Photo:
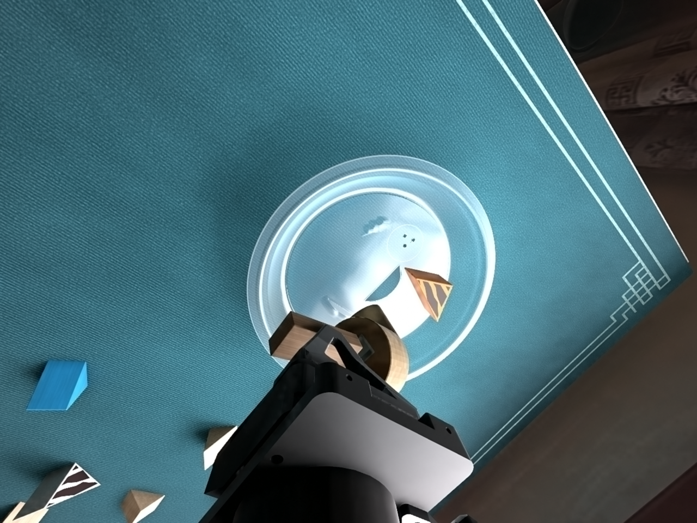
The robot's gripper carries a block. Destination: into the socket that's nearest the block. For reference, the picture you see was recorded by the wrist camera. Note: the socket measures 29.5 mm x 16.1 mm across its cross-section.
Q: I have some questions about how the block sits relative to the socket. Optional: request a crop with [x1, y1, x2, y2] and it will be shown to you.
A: [250, 260, 410, 420]
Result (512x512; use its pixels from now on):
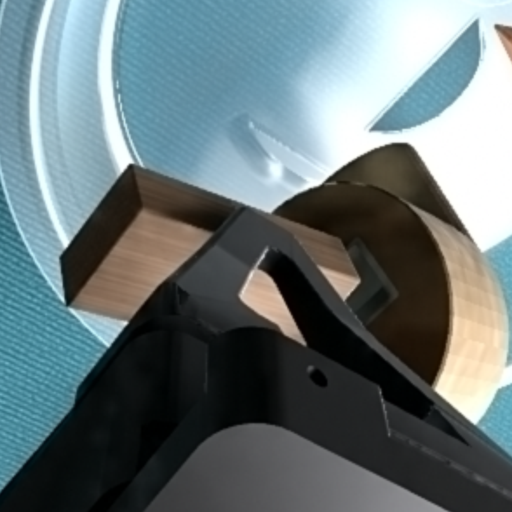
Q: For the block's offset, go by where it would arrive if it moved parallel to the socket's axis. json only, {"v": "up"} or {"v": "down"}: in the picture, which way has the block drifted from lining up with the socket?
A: {"v": "up"}
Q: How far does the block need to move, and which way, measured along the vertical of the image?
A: 2 mm toward the bottom
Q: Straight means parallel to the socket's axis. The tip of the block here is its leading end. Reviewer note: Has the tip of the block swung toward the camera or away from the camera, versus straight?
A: The tip has swung 19° toward the camera.
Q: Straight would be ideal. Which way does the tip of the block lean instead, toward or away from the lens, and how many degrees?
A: Toward the lens, 19°
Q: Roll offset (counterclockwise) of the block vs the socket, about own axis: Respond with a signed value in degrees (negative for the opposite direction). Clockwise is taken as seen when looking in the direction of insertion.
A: -1
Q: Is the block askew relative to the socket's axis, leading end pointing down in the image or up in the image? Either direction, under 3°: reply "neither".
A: neither
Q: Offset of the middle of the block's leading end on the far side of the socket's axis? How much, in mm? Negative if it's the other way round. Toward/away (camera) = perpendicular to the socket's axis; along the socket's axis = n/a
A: 0
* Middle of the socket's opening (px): (329, 310)
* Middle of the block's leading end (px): (316, 300)
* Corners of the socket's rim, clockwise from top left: (270, 324), (355, 243), (392, 296), (303, 380)
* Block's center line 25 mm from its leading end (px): (232, 274)
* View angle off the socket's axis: 30°
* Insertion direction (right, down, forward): [0.50, 0.40, 0.77]
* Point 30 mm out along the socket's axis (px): (261, 292)
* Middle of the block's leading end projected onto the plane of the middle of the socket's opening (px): (330, 303)
